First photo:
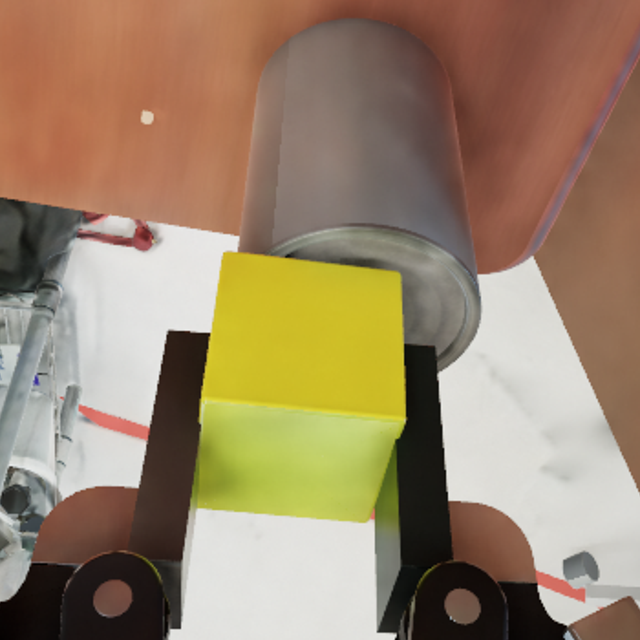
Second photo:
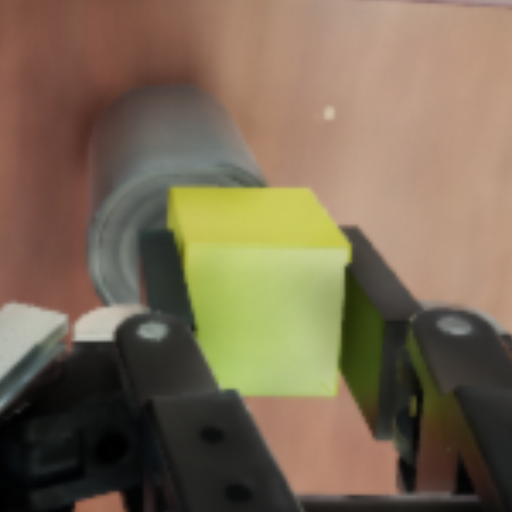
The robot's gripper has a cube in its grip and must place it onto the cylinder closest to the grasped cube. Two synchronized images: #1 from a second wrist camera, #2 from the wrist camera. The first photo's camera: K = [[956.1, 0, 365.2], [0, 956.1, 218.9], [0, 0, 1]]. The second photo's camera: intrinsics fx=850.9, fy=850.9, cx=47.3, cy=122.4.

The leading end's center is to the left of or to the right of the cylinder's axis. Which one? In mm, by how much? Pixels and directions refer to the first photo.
9.4 mm left

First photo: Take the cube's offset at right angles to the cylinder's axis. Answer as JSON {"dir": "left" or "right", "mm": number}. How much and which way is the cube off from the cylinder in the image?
{"dir": "left", "mm": 9.4}

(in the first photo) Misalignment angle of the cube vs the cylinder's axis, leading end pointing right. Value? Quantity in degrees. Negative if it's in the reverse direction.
+1

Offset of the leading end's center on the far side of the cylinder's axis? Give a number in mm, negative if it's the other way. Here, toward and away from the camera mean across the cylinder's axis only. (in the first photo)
-0.7

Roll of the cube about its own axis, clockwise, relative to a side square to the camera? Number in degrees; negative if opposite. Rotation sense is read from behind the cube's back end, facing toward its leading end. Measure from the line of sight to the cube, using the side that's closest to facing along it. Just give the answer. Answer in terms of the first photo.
+5

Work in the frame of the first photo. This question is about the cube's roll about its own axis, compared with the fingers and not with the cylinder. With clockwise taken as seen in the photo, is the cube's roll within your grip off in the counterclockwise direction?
No

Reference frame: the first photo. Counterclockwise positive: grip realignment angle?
+2°

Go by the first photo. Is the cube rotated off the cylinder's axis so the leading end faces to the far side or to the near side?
Near side

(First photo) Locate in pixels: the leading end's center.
[301, 318]

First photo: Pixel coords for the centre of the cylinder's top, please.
[356, 315]

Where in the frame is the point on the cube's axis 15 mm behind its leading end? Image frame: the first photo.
[296, 391]

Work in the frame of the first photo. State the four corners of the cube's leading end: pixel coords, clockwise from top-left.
[222, 247], [402, 269], [368, 379], [210, 362]

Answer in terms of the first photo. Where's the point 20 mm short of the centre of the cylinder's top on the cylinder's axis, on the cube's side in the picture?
[357, 411]

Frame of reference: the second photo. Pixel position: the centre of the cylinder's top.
[188, 253]

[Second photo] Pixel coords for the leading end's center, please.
[234, 254]

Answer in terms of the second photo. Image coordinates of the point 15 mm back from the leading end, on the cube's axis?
[248, 287]

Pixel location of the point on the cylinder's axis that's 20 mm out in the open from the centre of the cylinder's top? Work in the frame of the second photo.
[200, 300]

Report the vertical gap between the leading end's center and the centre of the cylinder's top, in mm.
1.4

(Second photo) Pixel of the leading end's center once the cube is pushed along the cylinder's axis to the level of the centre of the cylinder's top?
[233, 251]

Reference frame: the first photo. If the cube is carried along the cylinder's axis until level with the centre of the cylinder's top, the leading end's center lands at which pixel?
[301, 312]
